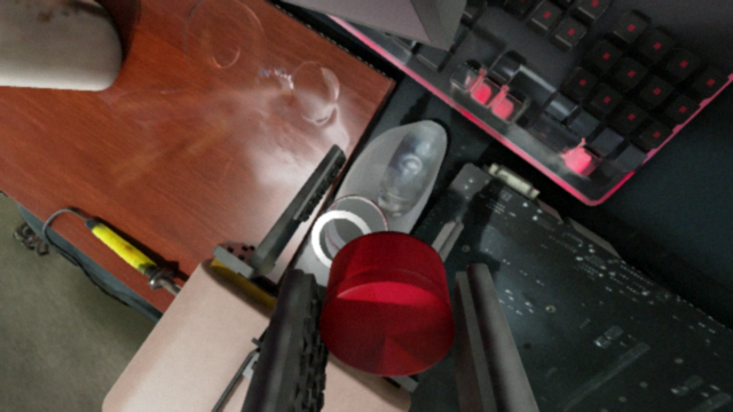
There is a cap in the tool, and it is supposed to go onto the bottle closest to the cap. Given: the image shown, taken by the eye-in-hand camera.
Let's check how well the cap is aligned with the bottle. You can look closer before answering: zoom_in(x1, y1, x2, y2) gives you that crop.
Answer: zoom_in(210, 72, 550, 412)
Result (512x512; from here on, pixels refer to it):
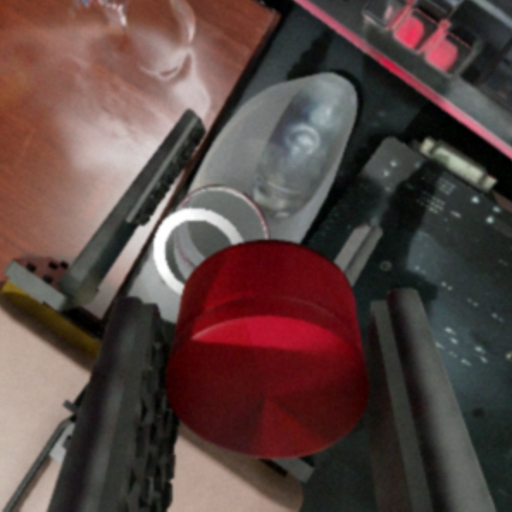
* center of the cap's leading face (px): (268, 312)
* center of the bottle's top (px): (199, 256)
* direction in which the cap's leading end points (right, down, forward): [0.06, -0.49, 0.87]
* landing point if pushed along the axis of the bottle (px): (299, 246)
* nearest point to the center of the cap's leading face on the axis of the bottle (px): (137, 320)
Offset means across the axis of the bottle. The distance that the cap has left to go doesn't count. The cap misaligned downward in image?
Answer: No
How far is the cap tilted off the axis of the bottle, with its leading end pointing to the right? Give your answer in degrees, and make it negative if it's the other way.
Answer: -11.8
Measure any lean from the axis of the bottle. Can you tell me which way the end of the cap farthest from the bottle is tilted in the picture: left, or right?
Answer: Right
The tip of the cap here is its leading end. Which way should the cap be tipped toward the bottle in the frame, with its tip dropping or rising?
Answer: dropping
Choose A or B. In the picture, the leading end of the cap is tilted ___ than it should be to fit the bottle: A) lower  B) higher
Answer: B
